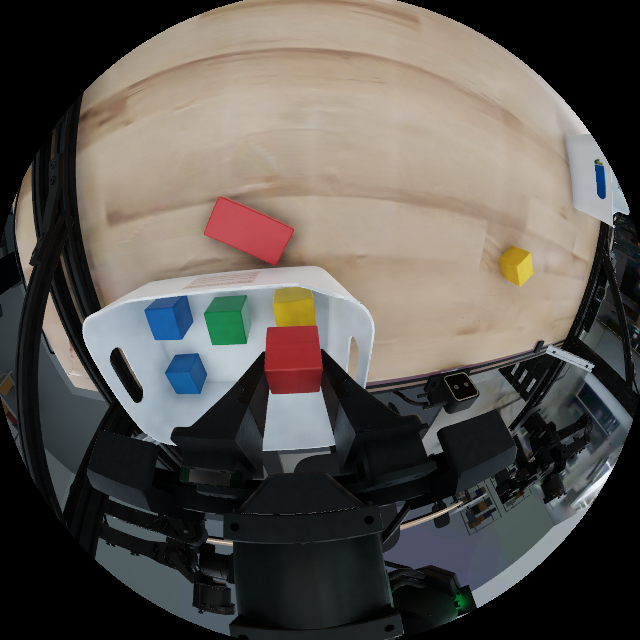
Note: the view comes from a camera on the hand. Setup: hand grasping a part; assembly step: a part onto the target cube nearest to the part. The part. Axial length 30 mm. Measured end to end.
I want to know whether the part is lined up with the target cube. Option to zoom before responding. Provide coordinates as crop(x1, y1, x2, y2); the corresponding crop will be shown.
crop(210, 250, 370, 410)
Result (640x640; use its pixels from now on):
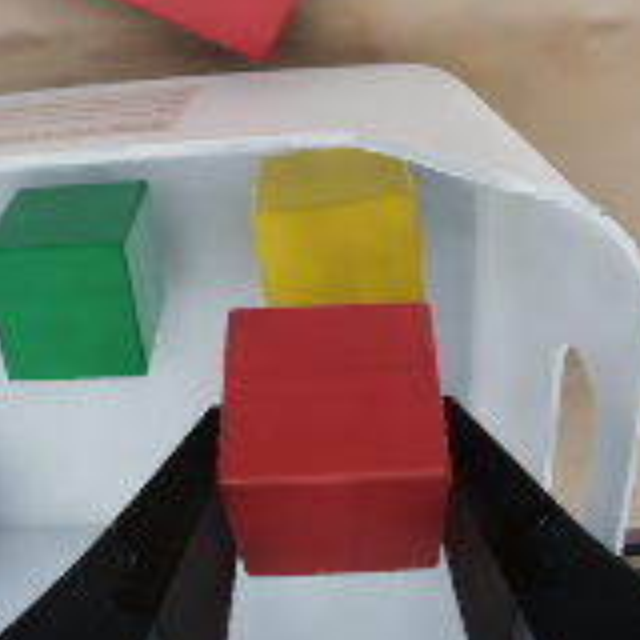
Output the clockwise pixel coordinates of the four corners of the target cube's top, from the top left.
x=247, y=215, x=416, y=194, x=429, y=336, x=274, y=355
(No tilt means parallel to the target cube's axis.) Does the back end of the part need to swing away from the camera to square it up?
No
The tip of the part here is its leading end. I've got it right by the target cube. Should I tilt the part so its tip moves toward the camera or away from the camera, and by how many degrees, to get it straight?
Tip away from the camera, 17.5°
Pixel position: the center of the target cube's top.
x=342, y=278
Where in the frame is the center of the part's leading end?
x=331, y=363
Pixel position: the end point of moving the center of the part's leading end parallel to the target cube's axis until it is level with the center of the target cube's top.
x=328, y=278
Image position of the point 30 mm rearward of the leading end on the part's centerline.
x=338, y=533
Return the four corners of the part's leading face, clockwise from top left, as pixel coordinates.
x=226, y=305, x=430, y=297, x=422, y=412, x=248, y=420
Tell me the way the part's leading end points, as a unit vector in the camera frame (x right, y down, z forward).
[-0.10, -0.73, 0.67]
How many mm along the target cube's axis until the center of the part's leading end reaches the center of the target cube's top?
27 mm
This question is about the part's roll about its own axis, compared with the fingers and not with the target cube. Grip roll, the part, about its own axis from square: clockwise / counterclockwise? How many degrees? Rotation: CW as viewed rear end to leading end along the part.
clockwise, 0.7°
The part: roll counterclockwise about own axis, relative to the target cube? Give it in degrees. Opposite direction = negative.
-5.3
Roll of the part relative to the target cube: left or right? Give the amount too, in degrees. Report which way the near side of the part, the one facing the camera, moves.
right, 5.3°
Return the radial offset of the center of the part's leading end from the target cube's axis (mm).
2 mm
